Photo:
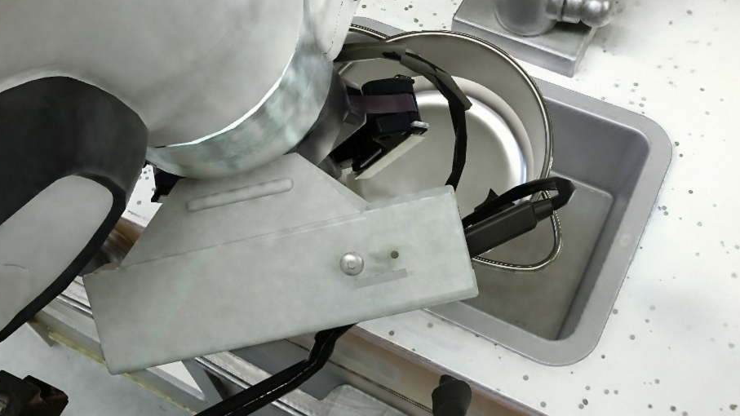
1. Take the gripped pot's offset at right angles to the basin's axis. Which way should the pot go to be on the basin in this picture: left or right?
right

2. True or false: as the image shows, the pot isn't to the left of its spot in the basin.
False

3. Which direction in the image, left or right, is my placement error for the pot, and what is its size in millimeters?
Left, 7.3 mm

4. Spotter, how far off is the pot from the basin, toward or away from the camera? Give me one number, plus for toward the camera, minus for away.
+24.8 mm

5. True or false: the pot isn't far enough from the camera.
True

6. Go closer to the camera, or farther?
Farther.

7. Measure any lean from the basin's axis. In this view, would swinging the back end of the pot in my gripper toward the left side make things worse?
Yes

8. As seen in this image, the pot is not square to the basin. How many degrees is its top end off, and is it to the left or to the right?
3 degrees, to the left

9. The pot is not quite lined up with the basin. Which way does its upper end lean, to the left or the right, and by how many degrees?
To the left, 3°

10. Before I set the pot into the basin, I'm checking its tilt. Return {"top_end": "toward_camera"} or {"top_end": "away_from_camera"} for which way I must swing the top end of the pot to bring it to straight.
{"top_end": "away_from_camera"}

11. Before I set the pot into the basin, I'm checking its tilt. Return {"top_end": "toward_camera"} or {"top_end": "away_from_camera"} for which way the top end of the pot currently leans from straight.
{"top_end": "toward_camera"}

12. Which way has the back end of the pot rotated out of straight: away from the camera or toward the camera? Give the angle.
Toward the camera, 15°
